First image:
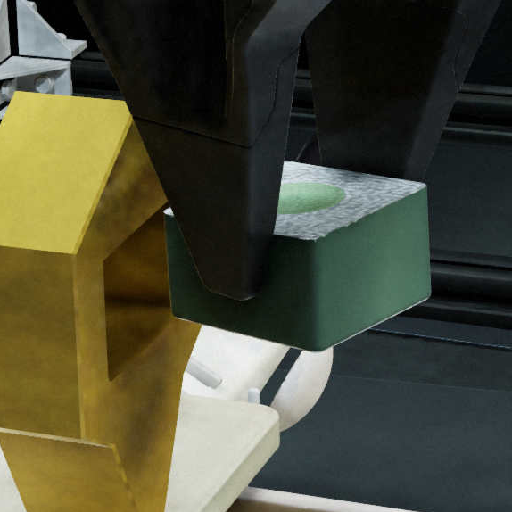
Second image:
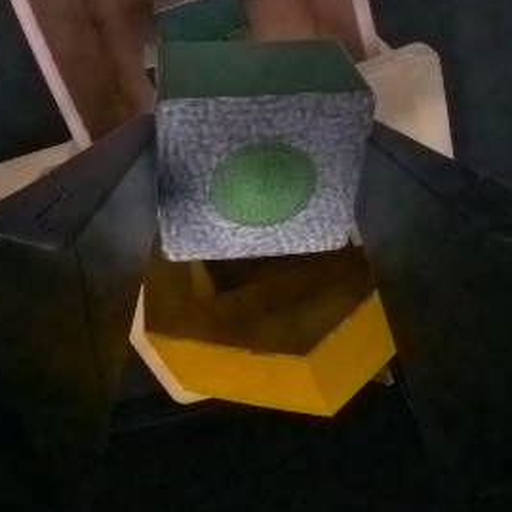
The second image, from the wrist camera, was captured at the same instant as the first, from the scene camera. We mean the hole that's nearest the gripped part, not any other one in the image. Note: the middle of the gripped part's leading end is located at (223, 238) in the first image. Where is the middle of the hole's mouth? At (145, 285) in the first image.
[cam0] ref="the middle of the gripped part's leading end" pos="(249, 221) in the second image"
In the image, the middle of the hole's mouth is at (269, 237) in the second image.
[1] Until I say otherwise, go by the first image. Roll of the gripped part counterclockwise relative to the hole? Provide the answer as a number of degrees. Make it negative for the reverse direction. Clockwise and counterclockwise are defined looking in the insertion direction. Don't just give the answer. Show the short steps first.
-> Across its leading end, its midline runs from (219, 184) to (226, 290)
Matched to the hole, that would run from (219, 185) to (227, 290)
So it's rolled about 1° clockwise
Answer: -1
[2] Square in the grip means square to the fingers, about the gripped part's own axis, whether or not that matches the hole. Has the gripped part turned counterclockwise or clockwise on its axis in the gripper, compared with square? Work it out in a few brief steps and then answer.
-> Across its leading end, its midline runs from (219, 184) to (226, 290)
Square in the fingers, that would run from (223, 183) to (223, 291)
So it's rolled about 6° counterclockwise
Answer: counterclockwise
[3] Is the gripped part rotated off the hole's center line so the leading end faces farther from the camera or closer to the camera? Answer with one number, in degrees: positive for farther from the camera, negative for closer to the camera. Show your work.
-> If it were straight, the gripped part would be seen about 70° from end-on
It's seen about 52° from end-on
Its tail end leans 70 - 52 = 18° closer to the camera, so its leading end points farther from the camera
Answer: 18
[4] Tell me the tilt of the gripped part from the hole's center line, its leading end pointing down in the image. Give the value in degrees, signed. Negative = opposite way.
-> -4
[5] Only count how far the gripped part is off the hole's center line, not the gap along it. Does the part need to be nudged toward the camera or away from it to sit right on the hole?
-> Away from it
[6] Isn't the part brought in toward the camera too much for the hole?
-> Yes
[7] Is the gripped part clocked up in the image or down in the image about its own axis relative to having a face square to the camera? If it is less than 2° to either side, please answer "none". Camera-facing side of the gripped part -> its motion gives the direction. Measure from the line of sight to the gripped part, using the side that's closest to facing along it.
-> down
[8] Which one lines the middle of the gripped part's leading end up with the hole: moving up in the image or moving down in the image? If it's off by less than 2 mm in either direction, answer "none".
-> down
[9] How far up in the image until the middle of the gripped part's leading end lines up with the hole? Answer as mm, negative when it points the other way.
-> -10.9
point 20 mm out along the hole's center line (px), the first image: (240, 296)
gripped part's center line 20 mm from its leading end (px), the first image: (304, 254)
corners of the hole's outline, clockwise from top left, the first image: (102, 259), (181, 188), (185, 308), (108, 385)
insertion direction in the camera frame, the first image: [-0.91, -0.12, 0.39]
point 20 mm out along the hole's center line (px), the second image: (245, 175)
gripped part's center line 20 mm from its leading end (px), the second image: (253, 144)
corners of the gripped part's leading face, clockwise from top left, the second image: (162, 193), (320, 184), (346, 249), (163, 263)
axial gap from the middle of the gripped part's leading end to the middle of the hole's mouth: 15.9 mm
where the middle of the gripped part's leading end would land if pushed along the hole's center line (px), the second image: (269, 270)
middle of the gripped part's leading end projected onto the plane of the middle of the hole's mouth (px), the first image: (147, 229)
